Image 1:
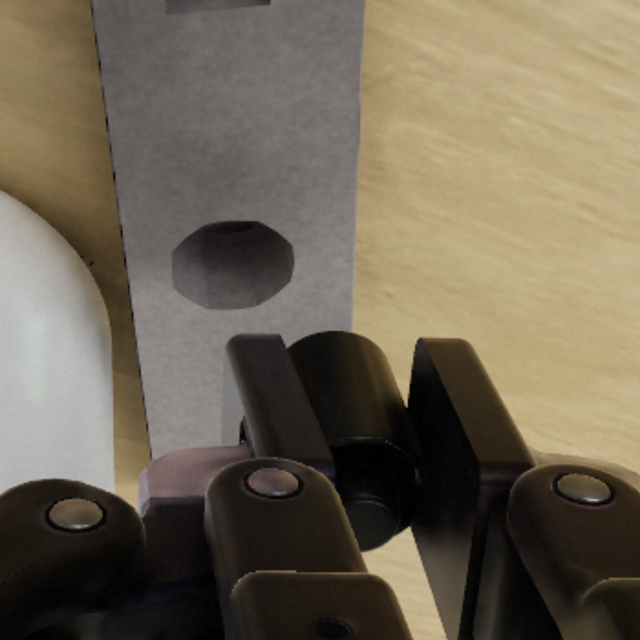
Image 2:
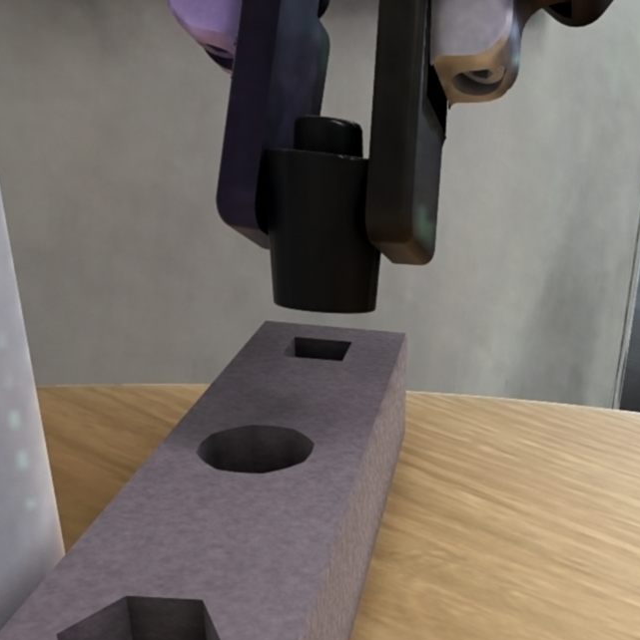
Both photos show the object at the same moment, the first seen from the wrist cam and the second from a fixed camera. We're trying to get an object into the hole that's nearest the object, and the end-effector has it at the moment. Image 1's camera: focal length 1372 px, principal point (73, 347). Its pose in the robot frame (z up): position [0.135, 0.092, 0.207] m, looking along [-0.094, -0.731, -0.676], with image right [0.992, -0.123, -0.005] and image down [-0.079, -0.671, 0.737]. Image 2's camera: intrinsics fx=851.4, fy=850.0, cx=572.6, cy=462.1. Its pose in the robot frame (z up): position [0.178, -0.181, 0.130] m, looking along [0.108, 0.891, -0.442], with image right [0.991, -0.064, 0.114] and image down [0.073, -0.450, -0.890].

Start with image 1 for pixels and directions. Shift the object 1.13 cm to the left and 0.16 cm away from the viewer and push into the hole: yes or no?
No. Swing the object's back end 11 degrees away from the viewer, pivoting on its leading end. Then make that move, and slide it straight in.
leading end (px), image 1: (329, 377)
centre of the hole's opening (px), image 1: (231, 266)
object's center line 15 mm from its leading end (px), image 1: (344, 452)
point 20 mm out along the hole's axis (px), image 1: (242, 369)
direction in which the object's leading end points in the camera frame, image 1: [0.03, -0.60, 0.80]
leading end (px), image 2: (325, 307)
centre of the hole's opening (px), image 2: (256, 447)
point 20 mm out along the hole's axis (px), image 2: (250, 334)
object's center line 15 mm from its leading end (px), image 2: (327, 209)
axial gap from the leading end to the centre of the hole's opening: 2.47 cm
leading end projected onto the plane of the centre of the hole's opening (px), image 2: (327, 446)
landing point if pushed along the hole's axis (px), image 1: (309, 247)
